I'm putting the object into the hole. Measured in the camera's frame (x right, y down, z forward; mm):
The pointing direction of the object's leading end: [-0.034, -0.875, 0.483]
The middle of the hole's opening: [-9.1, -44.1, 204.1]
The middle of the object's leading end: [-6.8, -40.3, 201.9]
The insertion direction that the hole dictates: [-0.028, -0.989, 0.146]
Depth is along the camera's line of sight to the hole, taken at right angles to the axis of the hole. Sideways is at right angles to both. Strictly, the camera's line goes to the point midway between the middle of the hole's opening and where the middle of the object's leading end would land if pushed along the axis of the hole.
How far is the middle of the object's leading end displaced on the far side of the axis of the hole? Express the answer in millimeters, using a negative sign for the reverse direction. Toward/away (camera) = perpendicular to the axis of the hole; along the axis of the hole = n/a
-1.7
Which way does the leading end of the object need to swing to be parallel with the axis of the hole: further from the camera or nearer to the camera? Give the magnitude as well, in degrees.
Nearer, 20°
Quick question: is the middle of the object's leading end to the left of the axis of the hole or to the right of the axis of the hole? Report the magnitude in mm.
Right, 2.2 mm
